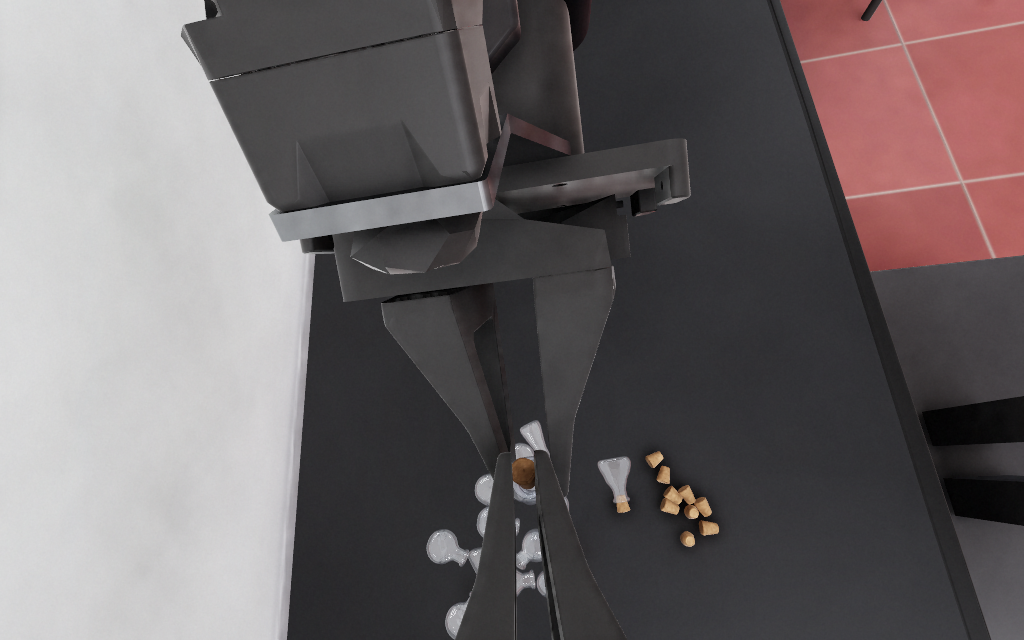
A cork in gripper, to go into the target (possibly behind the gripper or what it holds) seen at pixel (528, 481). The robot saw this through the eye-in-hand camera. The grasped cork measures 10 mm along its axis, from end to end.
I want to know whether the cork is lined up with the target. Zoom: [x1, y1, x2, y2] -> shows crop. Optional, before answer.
[470, 430, 570, 530]
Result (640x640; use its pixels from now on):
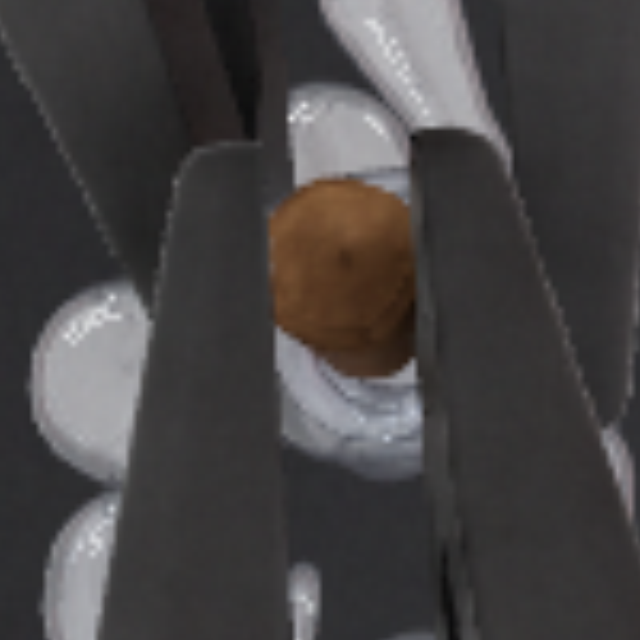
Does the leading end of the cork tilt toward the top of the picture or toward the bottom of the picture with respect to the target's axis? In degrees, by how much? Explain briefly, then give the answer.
Leading end at (373, 326)
10 mm back along its center line: (334, 260)
If it were straight, that would be at (341, 335)
The difference has a component of 74.9 px toward the top of the picture
At about 24.23 px/mm, that's 74.9 / 24.23 = 3.1 mm
Its tail end leans asin(3.1 / 10) = 18° that way, so its leading end points toward the bottom of the picture
Answer: Down, 18 degrees
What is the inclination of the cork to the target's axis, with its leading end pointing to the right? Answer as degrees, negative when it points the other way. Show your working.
Leading end at (373, 326)
10 mm back along its center line: (334, 260)
If it were straight, that would be at (341, 335)
The difference has a component of 8.5 px to the left
At about 22.69 px/mm, that's 8.5 / 22.69 = 0.4 mm
Its tail end leans asin(0.4 / 10) = 2° that way, so its leading end points to the right
Answer: 2
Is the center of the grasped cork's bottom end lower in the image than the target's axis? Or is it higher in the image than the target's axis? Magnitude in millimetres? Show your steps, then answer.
Leading end at (373, 326), target at (373, 328)
Gap along the axis ≈ 4.3 mm
Pushed straight in, it lands at (385, 323)
Its miss has a component of 5.7 px toward the top of the picture
Scale that way ≈ 22.09 px/mm
Offset = 5.7 / 22.09 = 0.3 mm
Answer: Higher, 0.3 mm
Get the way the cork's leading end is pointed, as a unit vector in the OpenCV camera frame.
[0.20, 0.57, 0.80]
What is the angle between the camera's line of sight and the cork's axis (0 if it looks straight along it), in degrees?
19 degrees
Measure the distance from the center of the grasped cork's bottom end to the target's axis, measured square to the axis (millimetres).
0.6 mm
